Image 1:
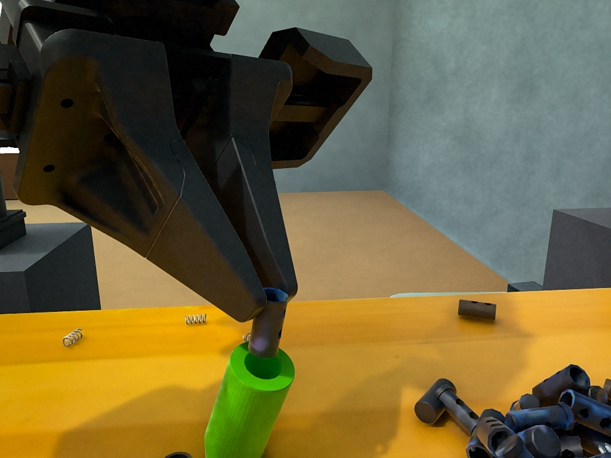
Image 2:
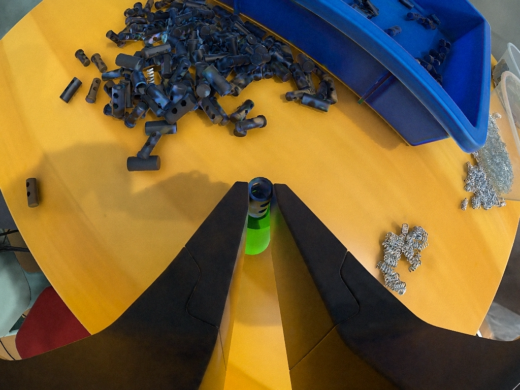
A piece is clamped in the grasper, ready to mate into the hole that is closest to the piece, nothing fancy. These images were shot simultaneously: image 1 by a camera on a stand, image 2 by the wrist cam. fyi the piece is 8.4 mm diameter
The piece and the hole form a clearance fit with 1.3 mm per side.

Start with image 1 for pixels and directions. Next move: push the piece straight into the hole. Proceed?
No. Tilt the piece's rear end 8° to the right and 5° toward the viewer, pivoting on its leading end. Shift the piece 1 mm to the right and 1 mm toward the viewer. Then slide it straight in.
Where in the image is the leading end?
[262, 350]
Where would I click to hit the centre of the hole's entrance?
[263, 364]
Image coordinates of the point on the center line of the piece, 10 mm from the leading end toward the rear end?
[268, 320]
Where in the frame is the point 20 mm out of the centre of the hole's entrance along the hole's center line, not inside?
[283, 310]
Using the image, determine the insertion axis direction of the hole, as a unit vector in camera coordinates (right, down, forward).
[-0.31, 0.85, 0.44]
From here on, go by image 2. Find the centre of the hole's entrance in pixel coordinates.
[255, 207]
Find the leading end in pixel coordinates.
[256, 207]
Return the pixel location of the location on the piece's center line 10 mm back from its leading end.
[258, 198]
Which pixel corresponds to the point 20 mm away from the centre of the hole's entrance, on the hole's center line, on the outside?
[259, 179]
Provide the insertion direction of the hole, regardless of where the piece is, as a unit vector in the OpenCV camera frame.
[-0.08, 0.51, 0.86]
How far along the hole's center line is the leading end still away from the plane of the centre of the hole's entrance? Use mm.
4 mm
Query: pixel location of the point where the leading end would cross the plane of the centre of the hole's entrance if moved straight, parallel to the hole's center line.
[255, 211]
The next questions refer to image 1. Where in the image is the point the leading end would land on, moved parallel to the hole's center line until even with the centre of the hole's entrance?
[259, 359]
